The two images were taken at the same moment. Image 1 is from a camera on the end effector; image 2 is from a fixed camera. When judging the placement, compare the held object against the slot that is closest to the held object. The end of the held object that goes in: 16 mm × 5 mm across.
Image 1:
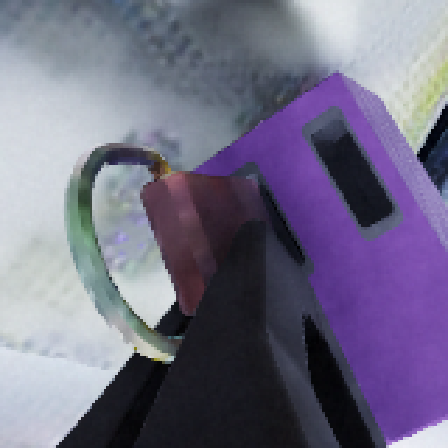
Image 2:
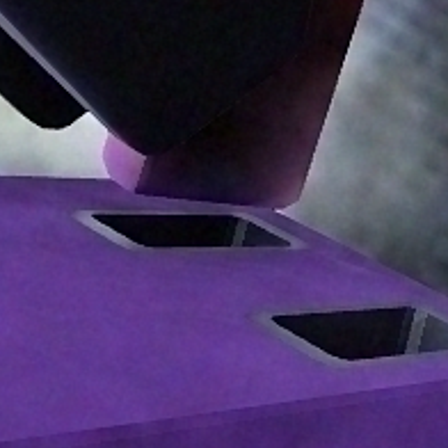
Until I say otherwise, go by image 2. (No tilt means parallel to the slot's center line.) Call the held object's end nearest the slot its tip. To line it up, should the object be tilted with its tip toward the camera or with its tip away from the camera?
Tilt it 2° with its tip toward the camera.
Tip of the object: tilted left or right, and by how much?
Left by 3°
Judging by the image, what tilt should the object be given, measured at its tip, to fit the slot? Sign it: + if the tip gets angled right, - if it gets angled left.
3°
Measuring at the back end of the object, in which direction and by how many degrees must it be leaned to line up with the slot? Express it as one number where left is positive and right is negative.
+3°
